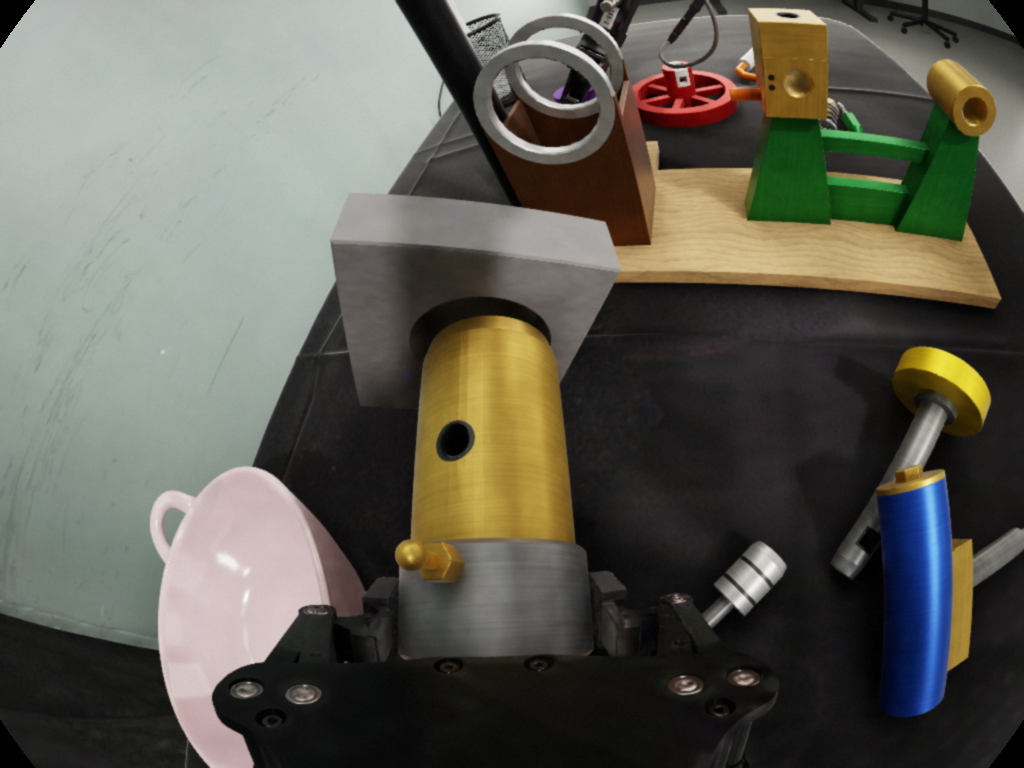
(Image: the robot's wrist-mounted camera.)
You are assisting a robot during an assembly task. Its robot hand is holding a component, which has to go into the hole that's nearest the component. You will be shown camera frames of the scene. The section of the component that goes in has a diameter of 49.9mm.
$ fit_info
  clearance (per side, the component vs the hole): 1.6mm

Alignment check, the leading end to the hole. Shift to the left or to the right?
Left
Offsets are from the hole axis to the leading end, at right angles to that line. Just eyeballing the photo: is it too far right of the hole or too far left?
It's too far right.
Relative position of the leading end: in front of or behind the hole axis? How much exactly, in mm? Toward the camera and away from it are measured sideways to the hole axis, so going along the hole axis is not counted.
Behind, 5.1 mm
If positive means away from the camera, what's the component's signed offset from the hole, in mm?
+5.1 mm
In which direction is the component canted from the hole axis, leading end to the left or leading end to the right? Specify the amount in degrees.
Right, 1 degree
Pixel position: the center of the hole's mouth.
x=480, y=345
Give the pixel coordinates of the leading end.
x=489, y=355
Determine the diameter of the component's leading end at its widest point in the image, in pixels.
122 px
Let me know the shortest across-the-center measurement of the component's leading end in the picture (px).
73 px
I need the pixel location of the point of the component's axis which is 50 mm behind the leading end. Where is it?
x=491, y=480
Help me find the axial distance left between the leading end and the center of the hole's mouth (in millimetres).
1.0 mm
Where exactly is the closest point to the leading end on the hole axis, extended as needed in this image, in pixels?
x=480, y=347
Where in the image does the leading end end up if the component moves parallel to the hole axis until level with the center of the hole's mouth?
x=489, y=353
